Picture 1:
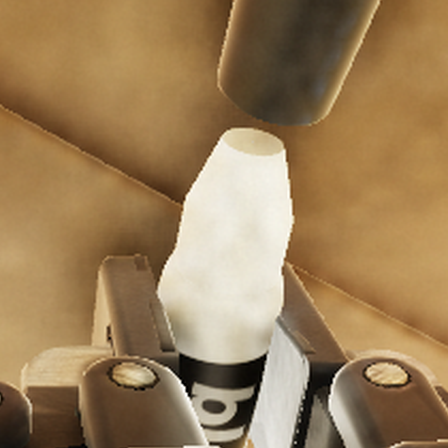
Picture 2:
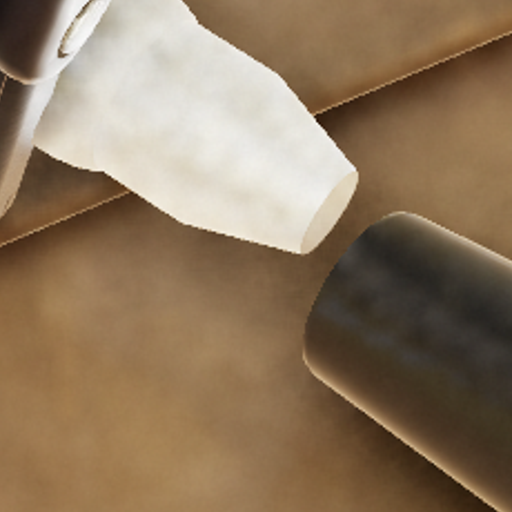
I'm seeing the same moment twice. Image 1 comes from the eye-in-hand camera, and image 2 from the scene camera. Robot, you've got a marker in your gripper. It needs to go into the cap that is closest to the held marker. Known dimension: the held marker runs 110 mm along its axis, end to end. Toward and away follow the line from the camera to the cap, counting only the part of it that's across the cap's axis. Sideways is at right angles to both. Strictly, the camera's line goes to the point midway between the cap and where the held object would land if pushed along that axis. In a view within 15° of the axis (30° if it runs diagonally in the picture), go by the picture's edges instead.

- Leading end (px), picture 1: (253, 141)
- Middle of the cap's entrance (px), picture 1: (273, 91)
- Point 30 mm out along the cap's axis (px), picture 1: (211, 263)
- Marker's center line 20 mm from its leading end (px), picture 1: (225, 274)
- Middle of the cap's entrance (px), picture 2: (362, 293)
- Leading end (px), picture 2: (329, 212)
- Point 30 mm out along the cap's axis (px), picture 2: (88, 125)
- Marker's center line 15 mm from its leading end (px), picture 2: (180, 117)
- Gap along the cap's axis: 5.1 mm
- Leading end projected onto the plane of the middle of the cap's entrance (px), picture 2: (378, 242)
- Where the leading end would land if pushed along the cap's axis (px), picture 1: (264, 109)
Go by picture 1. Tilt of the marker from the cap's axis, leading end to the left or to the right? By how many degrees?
7 degrees left
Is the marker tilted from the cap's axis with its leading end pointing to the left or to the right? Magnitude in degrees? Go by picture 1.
7 degrees left
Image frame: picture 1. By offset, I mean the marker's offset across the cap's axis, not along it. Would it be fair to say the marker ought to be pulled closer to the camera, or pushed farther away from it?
pushed
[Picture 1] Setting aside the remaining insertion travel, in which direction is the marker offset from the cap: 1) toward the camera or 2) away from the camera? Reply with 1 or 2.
1
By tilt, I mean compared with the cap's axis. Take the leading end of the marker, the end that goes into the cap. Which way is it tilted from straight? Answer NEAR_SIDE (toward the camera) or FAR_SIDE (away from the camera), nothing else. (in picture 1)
FAR_SIDE
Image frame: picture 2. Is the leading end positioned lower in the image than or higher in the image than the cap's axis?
Higher
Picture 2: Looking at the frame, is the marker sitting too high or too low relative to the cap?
Too high
